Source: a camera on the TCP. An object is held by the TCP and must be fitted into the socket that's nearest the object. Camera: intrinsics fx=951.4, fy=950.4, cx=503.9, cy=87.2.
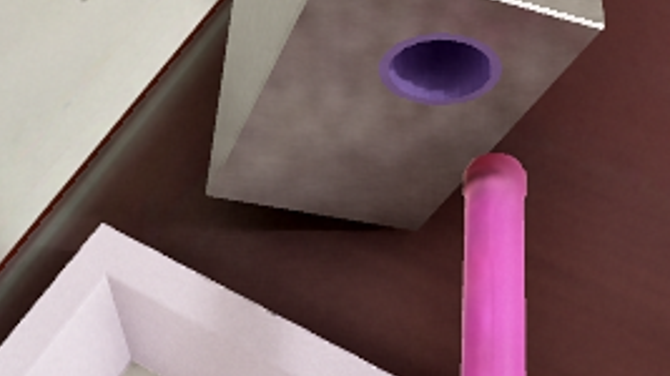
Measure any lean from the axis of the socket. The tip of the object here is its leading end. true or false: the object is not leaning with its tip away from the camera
true

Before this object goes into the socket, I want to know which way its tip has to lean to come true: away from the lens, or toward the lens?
Away from the lens

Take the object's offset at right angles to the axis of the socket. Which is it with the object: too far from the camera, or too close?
Too far from the camera, 2.4 mm.

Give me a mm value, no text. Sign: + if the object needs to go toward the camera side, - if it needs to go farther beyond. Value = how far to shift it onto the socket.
2.4

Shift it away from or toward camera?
Toward

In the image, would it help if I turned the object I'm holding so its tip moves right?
No

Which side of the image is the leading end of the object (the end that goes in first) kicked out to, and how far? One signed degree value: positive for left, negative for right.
-3.0°

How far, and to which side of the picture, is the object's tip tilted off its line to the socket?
3.0° to the right

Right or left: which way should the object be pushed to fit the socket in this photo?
It should be pushed to the left.

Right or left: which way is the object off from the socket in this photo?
It's off to the right.

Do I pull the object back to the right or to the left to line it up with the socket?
left
